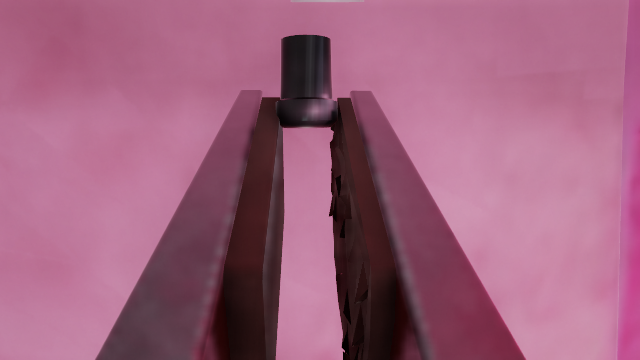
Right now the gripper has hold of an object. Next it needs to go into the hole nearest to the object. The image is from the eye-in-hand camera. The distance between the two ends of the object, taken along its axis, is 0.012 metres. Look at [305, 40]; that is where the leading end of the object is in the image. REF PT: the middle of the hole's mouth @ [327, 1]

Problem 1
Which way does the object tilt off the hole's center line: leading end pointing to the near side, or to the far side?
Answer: far side
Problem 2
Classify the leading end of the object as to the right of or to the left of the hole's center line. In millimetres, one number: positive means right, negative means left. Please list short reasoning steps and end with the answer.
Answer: Leading end at [305, 40], hole at [327, 1]
Gap along the axis ≈ 5.1 mm
Pushed straight in, it lands at [305, 1]
Its miss has a component of 22.2 px left
Scale that way ≈ 7.53 px/mm
Offset = 22.2 / 7.53 = 2.9 mm
Answer: -2.9
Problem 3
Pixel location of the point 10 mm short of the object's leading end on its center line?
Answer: [306, 112]
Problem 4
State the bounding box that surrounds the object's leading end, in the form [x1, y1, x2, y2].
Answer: [280, 34, 331, 45]
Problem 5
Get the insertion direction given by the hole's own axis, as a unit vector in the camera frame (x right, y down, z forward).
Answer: [0.00, -0.94, -0.35]
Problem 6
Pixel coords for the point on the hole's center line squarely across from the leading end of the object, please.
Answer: [327, 41]
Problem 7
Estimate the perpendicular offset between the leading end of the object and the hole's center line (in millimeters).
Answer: 3.9
